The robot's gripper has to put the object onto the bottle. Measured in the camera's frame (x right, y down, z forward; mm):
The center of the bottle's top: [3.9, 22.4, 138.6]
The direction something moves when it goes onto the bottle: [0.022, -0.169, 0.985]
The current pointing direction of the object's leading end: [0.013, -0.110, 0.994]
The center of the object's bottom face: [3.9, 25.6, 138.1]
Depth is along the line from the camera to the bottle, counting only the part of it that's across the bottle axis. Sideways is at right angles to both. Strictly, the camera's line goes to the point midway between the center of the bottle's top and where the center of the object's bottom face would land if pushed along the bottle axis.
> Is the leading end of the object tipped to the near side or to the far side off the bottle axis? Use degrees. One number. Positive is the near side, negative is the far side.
-3
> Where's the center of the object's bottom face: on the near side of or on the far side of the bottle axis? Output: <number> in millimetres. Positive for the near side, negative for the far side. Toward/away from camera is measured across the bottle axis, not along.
-3.1
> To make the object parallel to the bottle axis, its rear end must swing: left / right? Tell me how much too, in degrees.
1 degree left
